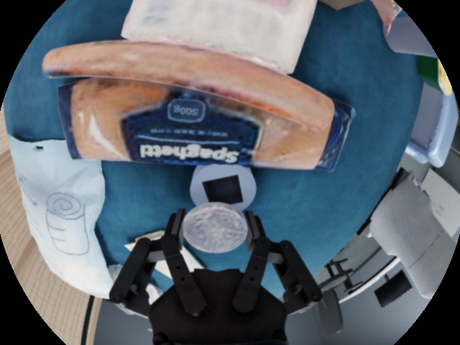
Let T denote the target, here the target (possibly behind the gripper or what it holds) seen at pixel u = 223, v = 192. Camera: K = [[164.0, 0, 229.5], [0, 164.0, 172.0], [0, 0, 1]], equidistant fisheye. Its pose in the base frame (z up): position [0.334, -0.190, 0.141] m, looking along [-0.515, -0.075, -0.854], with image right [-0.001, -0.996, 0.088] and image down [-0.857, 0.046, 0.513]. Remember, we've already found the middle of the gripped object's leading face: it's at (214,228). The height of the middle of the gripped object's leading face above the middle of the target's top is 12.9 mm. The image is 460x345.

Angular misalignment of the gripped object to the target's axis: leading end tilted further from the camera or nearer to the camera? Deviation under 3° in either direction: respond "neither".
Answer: further
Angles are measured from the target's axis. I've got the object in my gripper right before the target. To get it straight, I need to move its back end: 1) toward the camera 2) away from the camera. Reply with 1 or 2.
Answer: 2
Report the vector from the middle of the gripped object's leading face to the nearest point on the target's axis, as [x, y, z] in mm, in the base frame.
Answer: [32.7, -9.9, 0.0]
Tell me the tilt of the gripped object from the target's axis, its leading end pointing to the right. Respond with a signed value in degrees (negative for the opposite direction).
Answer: 0
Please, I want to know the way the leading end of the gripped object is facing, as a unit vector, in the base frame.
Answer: [-0.14, -0.01, -0.99]
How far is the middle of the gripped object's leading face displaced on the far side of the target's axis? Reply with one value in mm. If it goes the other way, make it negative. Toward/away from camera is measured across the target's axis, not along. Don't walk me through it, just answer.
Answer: +32.7
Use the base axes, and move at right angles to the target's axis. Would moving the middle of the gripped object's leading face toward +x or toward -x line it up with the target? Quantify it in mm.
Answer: 32.7 mm +x
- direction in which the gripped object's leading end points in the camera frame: [-0.08, -0.39, 0.92]
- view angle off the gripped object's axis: 43°
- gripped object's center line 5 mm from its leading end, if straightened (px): (215,232)
